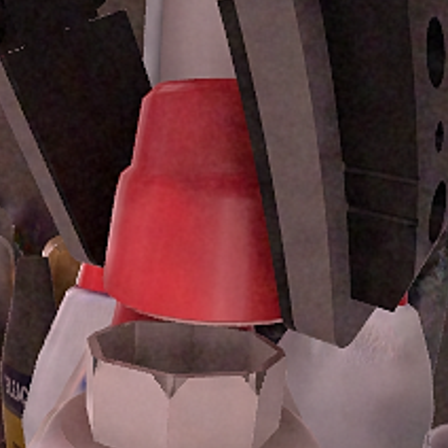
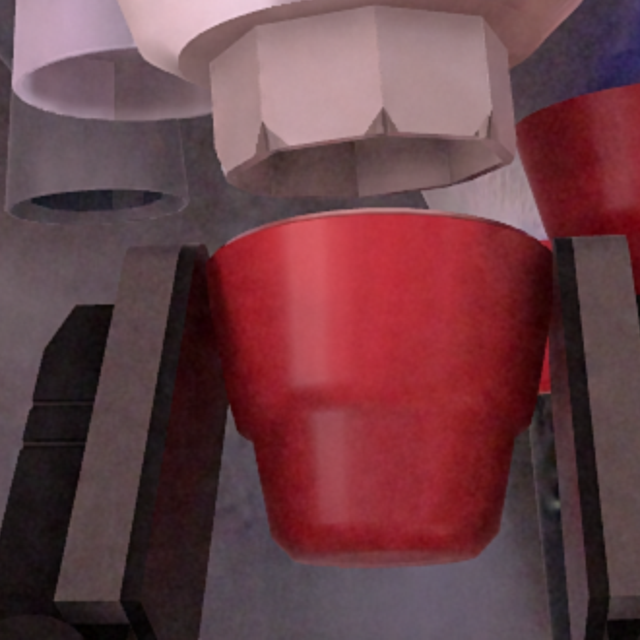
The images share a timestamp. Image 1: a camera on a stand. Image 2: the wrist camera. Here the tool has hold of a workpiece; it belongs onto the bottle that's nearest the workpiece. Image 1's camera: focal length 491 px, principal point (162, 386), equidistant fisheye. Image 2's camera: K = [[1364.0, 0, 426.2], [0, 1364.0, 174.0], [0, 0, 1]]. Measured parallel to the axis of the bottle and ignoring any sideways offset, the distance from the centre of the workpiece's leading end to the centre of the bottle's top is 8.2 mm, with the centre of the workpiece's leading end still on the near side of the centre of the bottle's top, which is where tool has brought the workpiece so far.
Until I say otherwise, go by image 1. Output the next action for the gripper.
Swing the workpiece's tail end 4° right and 10° away from the camera, pivoting on its leading end. Move the workpiece 5.0 mm left and 5.8 mm towards the camera. Then slide it straight on.
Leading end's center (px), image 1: (223, 280)
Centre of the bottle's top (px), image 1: (184, 342)
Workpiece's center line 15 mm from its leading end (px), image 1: (223, 177)
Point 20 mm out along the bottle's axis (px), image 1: (192, 196)
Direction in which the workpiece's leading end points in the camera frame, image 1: [0.04, 0.86, 0.51]
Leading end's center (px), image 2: (381, 265)
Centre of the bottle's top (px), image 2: (371, 169)
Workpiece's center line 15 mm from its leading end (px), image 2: (383, 415)
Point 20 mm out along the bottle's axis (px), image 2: (388, 380)
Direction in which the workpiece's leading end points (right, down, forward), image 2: [-0.02, -0.93, 0.37]
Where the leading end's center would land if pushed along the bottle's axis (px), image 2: (375, 185)
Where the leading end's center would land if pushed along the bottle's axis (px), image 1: (219, 334)
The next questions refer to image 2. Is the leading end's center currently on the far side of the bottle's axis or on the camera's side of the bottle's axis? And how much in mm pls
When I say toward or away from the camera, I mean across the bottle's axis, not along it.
7.7 mm to the far side
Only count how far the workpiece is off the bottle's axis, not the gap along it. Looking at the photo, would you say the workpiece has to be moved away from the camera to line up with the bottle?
No
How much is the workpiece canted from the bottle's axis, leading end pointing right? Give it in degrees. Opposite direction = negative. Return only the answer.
4
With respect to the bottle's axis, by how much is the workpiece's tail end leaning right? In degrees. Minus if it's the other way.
-4
